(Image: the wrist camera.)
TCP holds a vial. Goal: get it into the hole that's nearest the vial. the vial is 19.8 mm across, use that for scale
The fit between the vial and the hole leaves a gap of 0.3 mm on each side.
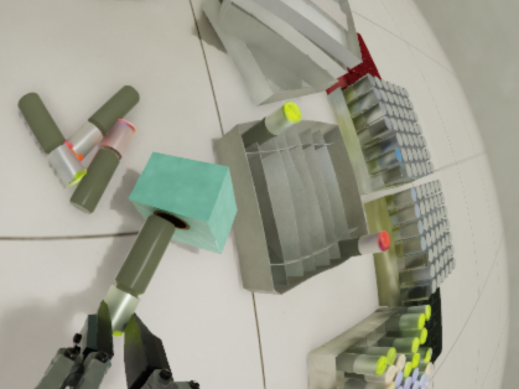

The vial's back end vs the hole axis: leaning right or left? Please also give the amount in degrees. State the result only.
1° left

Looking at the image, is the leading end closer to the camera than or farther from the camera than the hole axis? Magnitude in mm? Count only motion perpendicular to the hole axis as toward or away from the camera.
Can't tell exactly from this view: somewhere between 3.0 mm closer and 10.0 mm farther. A closer look or another angle would help.

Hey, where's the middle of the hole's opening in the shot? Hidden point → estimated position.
(171, 220)

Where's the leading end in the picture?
(162, 221)

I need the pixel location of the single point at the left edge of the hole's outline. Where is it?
(156, 214)

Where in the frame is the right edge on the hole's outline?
(186, 227)

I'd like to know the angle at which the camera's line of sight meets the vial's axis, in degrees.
78

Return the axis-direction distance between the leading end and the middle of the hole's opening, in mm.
2.2

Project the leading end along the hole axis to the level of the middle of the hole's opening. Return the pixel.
(163, 218)
